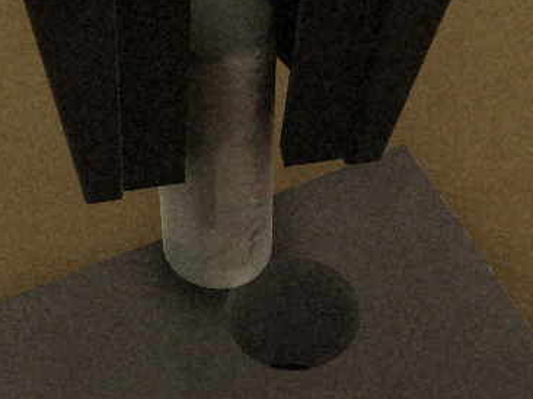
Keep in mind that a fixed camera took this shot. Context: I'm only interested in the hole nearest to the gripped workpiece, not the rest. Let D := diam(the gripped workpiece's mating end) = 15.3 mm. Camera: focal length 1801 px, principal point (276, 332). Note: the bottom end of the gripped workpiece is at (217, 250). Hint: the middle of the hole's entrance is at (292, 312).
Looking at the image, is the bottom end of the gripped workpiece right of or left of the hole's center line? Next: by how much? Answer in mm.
10.6 mm left
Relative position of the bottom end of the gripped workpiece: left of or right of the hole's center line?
left
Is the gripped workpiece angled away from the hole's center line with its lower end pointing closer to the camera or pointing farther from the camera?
closer
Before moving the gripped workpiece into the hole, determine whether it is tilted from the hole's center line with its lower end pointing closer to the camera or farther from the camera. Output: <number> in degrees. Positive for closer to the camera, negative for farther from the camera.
+2
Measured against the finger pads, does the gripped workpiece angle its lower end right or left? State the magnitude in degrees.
1° left
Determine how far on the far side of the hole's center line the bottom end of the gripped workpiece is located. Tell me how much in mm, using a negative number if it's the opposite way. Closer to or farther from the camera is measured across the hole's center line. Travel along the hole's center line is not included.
+7.6
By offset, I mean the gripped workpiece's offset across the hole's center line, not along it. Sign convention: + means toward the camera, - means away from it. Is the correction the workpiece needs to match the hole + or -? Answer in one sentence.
The correction is +.
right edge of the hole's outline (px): (360, 315)
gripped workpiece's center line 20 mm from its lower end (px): (218, 158)
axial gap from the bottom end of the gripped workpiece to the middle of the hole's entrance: 3.0 mm
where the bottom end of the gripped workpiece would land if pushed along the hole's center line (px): (217, 263)
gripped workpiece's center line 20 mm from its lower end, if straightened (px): (218, 161)
